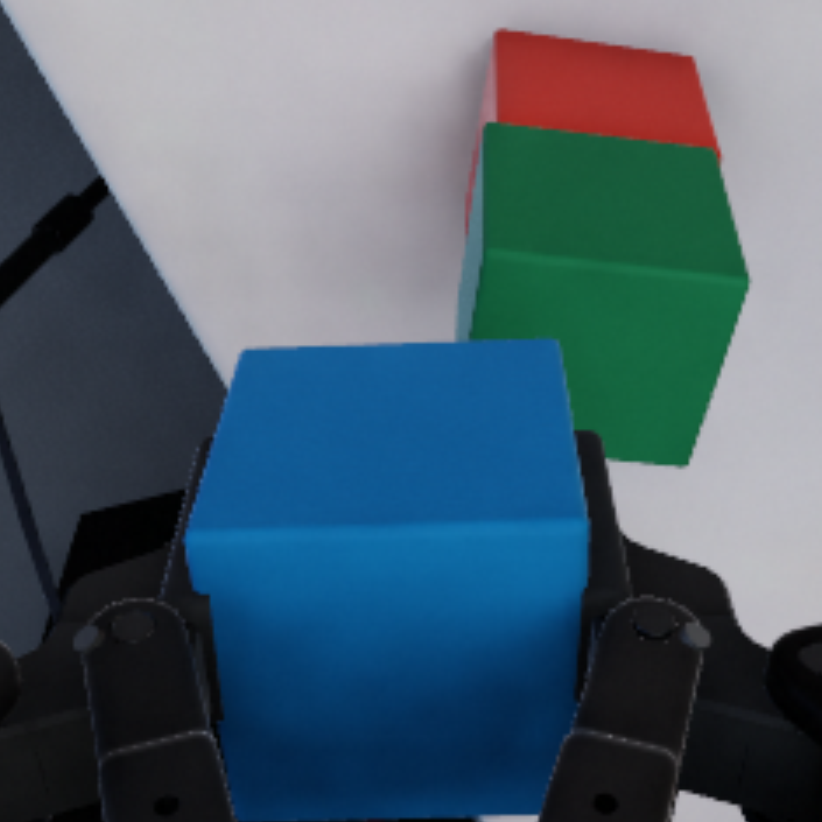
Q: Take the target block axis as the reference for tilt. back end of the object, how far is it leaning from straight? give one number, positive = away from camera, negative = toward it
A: -11°

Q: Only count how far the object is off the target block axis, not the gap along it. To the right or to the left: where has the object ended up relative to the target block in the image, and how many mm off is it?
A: To the left, 33.8 mm

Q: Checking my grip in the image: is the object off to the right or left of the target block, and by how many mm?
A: Left, 33.8 mm

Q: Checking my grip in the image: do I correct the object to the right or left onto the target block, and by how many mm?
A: Right, 33.8 mm

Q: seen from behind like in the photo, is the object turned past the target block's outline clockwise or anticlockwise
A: anticlockwise

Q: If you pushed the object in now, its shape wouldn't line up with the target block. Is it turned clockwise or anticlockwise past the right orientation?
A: It's turned anticlockwise past it.

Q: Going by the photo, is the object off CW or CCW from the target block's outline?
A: It's off 9° CCW.

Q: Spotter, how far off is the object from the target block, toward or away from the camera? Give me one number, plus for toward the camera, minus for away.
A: +15.9 mm

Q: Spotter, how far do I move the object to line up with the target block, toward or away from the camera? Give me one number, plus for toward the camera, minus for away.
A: -15.9 mm
